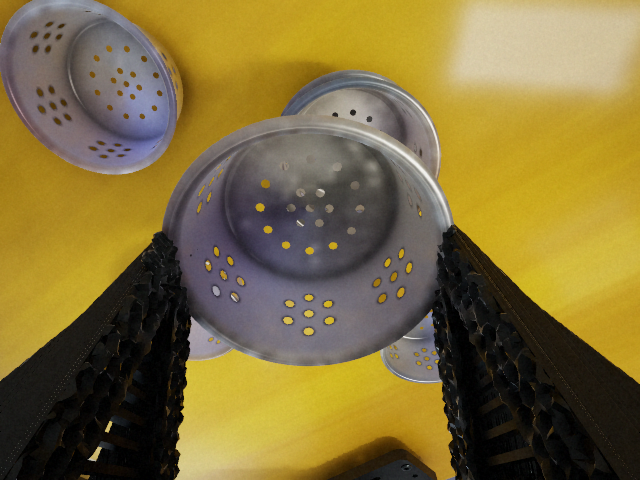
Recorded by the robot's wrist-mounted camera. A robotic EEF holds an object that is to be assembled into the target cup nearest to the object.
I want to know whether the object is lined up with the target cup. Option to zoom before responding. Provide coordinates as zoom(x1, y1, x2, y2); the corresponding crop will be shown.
zoom(110, 0, 500, 390)
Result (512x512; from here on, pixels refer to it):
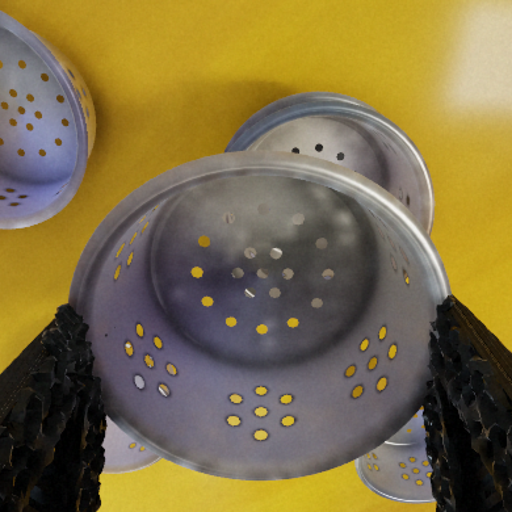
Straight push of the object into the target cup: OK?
Not yet. Move the object 18.2 mm right and 2.8 mm to the far side. Then guide it straight in.
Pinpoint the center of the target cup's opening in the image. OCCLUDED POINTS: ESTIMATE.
(320, 225)
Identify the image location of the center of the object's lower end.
(262, 272)
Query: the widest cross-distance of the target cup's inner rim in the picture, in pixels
211
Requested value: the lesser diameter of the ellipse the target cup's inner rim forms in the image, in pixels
197
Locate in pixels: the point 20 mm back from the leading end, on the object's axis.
(262, 309)
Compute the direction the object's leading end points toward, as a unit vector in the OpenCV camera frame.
[-0.02, -0.50, 0.87]
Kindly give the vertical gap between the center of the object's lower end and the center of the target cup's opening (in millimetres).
36.4
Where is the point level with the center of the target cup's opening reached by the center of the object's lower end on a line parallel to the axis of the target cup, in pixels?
(264, 224)
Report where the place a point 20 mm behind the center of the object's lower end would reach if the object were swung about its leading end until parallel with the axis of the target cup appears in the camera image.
(261, 311)
